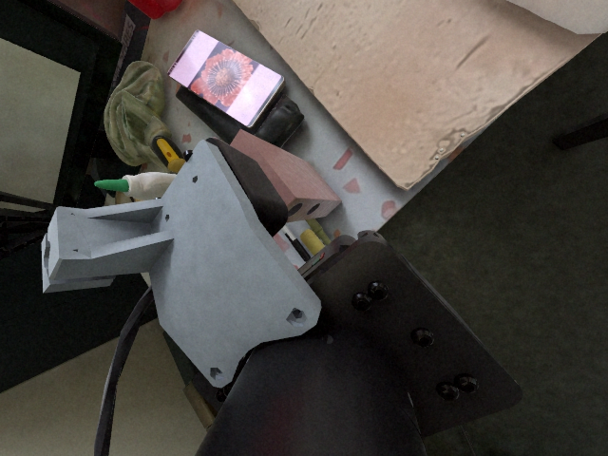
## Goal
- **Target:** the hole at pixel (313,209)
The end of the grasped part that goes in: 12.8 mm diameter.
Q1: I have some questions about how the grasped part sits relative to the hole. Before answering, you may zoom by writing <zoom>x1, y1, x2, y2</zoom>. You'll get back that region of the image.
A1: <zoom>240, 170, 340, 270</zoom>
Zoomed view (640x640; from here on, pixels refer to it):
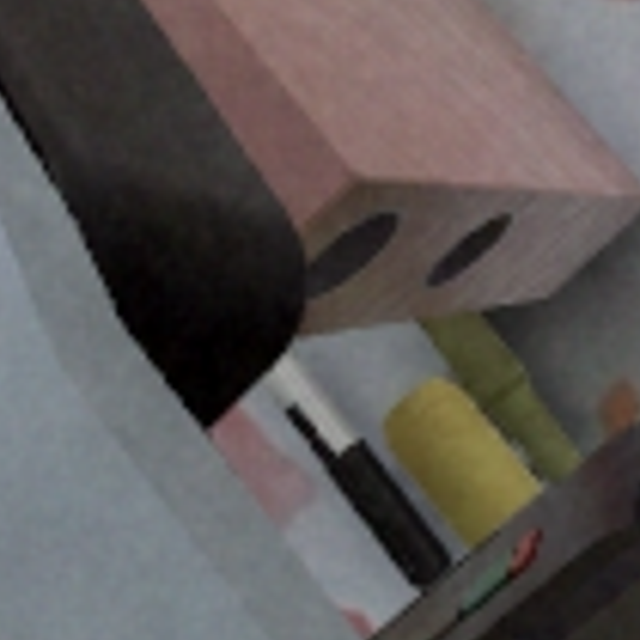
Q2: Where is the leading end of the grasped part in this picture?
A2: [410, 401]
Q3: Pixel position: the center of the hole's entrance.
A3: [468, 251]
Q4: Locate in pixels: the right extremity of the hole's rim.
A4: [511, 216]
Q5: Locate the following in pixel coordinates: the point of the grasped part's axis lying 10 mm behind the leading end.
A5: [456, 458]
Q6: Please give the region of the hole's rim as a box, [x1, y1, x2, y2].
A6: [425, 214, 511, 286]
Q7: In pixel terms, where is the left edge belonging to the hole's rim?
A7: [426, 285]
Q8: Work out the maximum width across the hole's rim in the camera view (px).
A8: 109 px
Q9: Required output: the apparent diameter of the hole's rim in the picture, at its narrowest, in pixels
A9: 26 px
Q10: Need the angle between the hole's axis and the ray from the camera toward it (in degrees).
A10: 76°
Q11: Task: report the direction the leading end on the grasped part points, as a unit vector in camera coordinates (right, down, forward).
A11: [-0.62, -0.76, 0.21]
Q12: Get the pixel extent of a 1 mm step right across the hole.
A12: 7.6
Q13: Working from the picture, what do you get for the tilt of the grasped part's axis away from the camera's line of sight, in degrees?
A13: 79°
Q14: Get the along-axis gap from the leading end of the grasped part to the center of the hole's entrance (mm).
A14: 9.8 mm
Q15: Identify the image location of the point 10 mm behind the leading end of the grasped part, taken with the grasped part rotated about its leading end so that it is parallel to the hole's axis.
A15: [455, 459]
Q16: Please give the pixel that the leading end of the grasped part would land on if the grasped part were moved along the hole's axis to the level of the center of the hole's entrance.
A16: [366, 345]
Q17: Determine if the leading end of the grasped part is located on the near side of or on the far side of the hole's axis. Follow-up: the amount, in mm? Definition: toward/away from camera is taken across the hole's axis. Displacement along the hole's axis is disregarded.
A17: Hard to tell from this view: somewhere between 0.0 mm and 14.0 mm to the far side. I'd look again from closer, or from another side.
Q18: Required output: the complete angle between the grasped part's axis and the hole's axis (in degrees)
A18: 1°
